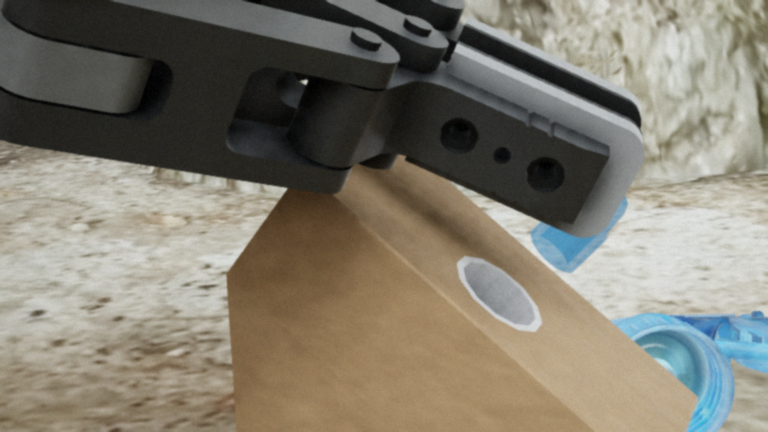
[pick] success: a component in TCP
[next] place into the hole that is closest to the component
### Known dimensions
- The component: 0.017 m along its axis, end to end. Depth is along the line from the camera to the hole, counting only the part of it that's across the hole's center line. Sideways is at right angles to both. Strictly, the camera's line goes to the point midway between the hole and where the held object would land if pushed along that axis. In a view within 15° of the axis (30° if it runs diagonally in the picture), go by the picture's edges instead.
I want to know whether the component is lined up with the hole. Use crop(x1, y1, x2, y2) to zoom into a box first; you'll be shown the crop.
crop(410, 210, 600, 400)
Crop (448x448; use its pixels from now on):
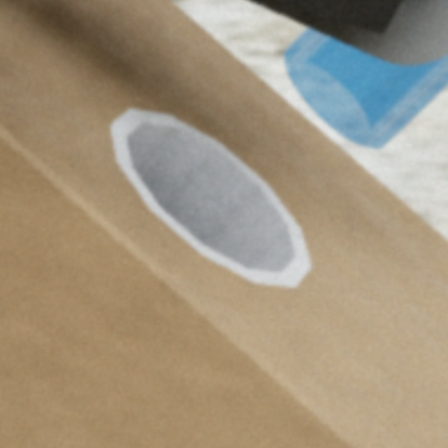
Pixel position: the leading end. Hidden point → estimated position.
[333, 99]
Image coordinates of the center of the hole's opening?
[211, 196]
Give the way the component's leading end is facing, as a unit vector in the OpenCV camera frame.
[-0.61, 0.67, 0.41]
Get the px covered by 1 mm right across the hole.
12.1
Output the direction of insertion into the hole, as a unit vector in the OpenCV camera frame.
[-0.56, 0.72, 0.41]
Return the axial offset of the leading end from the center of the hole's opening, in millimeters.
13.9
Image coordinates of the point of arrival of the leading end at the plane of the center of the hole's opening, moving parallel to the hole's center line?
[230, 218]
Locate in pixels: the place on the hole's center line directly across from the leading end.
[313, 76]
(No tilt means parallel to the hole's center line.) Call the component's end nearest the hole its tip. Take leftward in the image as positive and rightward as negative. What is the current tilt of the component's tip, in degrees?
4°
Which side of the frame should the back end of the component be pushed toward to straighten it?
Left
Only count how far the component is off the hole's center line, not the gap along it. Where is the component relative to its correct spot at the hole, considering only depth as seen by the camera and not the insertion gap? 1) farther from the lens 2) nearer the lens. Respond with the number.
2
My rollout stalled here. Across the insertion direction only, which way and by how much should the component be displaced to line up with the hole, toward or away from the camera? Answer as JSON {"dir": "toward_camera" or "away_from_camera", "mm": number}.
{"dir": "away_from_camera", "mm": 1.0}
